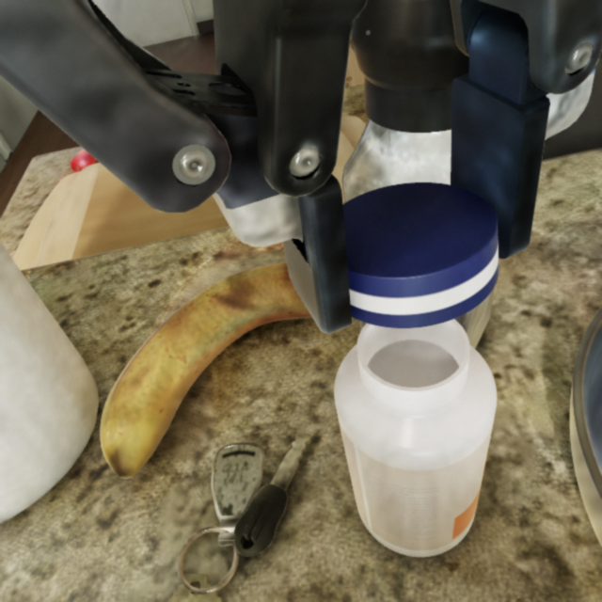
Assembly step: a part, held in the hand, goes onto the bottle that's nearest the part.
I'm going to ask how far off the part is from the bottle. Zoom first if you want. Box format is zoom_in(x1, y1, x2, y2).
zoom_in(270, 170, 600, 500)
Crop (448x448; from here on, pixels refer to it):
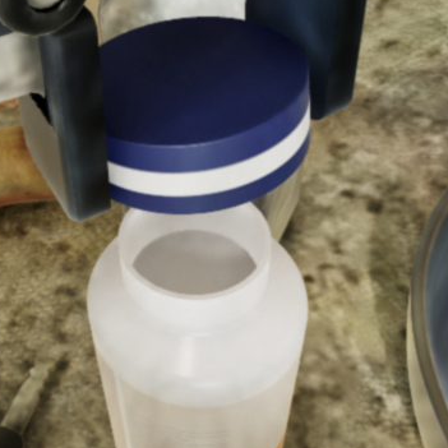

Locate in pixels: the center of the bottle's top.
(192, 237)

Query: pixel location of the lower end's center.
(188, 137)

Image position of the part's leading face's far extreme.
(188, 76)

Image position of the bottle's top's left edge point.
(116, 236)

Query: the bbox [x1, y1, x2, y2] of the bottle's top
[118, 182, 271, 299]

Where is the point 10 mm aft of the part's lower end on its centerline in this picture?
(184, 90)

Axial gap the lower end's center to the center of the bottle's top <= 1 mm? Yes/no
no

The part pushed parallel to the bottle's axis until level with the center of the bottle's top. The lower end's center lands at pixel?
(190, 246)

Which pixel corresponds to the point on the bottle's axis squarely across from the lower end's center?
(191, 127)

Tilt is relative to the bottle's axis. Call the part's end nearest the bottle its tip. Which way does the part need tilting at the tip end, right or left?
Left

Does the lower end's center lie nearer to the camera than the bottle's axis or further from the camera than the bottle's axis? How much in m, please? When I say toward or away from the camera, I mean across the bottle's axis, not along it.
0.0026 m nearer

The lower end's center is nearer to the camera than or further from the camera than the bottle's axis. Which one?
nearer

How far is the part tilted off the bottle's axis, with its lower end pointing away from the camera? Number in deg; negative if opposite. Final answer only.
-5

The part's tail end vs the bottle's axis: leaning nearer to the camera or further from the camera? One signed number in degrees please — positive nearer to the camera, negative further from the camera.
-5
